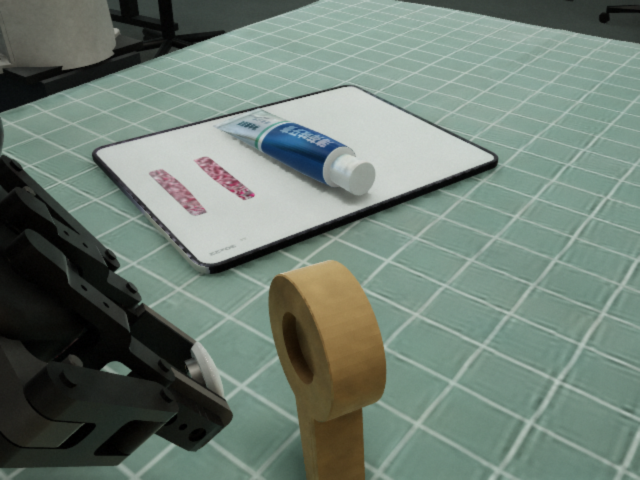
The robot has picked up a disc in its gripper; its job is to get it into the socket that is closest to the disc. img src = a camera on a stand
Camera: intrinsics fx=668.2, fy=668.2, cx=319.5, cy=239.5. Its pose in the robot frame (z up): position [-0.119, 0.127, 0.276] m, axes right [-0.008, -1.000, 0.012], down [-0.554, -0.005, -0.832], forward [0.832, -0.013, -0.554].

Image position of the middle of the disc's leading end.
[218, 373]
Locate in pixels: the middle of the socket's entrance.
[297, 348]
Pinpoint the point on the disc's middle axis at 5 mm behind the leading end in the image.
[206, 378]
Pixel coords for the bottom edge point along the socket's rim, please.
[308, 384]
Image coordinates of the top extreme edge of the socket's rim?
[286, 312]
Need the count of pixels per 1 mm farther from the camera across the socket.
0.7
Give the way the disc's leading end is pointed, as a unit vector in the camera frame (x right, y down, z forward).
[0.89, -0.32, 0.31]
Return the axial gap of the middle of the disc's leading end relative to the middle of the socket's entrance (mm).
35.7 mm
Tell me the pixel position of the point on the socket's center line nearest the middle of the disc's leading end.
[216, 374]
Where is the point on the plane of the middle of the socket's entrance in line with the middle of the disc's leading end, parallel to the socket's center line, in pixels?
[299, 346]
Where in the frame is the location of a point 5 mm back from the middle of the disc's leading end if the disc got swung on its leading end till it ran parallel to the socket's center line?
[206, 377]
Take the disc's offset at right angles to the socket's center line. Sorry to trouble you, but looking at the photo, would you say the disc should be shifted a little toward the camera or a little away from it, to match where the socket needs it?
away
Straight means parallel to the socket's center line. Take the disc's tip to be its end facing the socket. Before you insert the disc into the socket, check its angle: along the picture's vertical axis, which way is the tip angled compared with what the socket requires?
Up
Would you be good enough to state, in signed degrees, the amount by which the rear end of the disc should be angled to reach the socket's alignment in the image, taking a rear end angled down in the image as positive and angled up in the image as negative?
-4°
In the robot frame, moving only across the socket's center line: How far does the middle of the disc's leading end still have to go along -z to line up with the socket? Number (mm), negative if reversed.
+2.9
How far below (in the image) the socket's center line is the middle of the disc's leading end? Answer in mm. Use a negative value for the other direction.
-0.2
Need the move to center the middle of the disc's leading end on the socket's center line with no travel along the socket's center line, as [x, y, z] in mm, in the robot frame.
[2.4, 1.2, -2.9]
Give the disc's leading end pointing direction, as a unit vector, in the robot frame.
[0.43, -0.90, 0.11]
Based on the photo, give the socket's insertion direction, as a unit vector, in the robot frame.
[0.44, -0.90, 0.00]
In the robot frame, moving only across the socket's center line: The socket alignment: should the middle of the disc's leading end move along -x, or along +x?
+x
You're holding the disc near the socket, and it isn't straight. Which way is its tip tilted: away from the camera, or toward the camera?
toward
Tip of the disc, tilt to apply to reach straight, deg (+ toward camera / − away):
-5°
